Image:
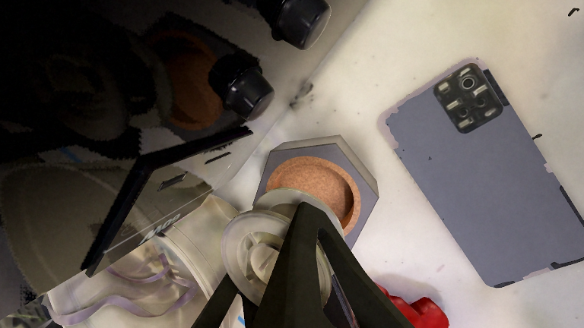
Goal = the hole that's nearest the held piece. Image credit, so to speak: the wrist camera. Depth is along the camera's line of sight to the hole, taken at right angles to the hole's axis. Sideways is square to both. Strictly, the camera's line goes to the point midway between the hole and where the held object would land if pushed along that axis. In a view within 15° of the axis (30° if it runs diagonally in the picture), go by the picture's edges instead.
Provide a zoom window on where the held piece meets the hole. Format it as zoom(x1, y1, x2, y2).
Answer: zoom(200, 150, 370, 320)
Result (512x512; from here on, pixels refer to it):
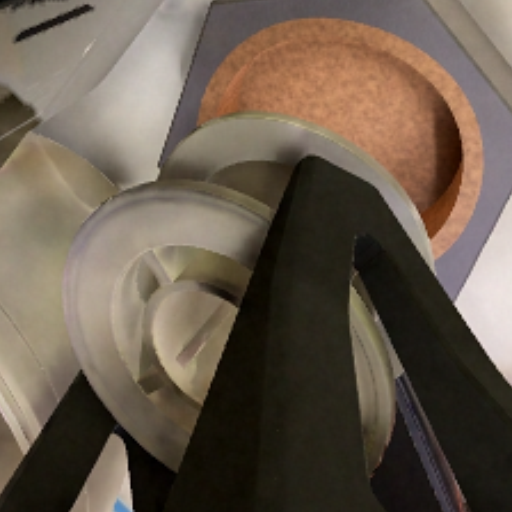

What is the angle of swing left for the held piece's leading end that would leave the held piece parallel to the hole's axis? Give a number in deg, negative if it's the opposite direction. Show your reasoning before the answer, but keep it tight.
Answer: Leading end at [285, 254]
30 mm back along its center line: [206, 347]
If it were straight, that would be at [237, 356]
The difference has a component of 31.3 px left
At about 6.49 px/mm, that's 31.3 / 6.49 = 4.8 mm
Its back end leans asin(4.8 / 30) = 9° that way, so its leading end points right
=> 9

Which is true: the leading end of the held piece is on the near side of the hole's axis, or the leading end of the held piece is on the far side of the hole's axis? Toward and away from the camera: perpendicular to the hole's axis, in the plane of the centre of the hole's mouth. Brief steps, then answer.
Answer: Leading end at [285, 254], hole at [333, 156]
Gap along the axis ≈ 38.6 mm
Pushed straight in, it lands at [325, 168]
Its miss has a component of 15.0 px to the far side
Scale that way ≈ 3.85 px/mm
Offset = 15.0 / 3.85 = 3.9 mm
=> Far side

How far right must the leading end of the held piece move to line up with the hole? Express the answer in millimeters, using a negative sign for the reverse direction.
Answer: 0.5

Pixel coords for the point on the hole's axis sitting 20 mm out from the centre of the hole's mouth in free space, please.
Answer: [315, 194]

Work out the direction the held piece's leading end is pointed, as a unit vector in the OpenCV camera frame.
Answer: [0.42, -0.25, 0.87]
